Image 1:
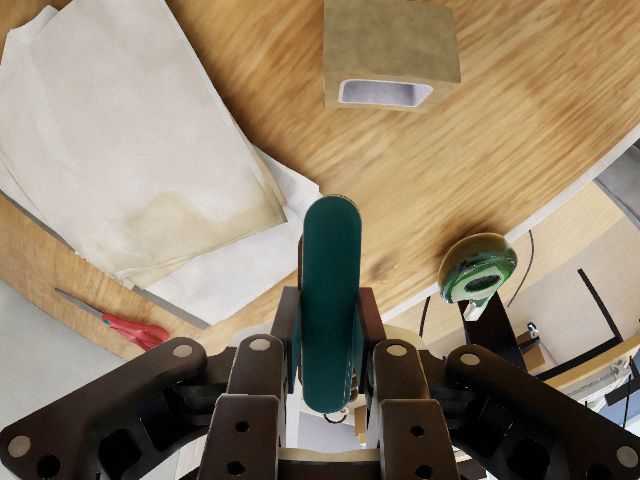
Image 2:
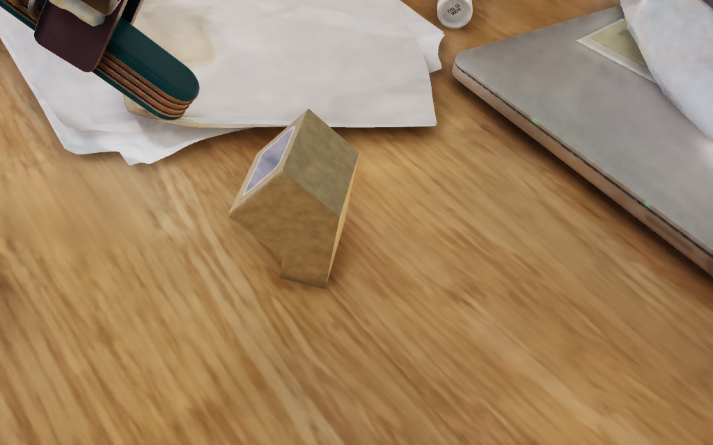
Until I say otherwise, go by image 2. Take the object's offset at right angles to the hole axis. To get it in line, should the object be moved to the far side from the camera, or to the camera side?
To the camera side, 21 mm.

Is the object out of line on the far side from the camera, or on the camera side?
On the far side from the camera, 21 mm.

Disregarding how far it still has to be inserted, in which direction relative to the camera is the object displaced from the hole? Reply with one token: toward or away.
away

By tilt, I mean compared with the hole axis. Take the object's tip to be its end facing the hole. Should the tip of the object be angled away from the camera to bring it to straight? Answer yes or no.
yes

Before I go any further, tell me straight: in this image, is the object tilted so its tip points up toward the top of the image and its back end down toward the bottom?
Yes

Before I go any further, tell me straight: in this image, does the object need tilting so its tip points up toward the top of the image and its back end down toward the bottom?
No
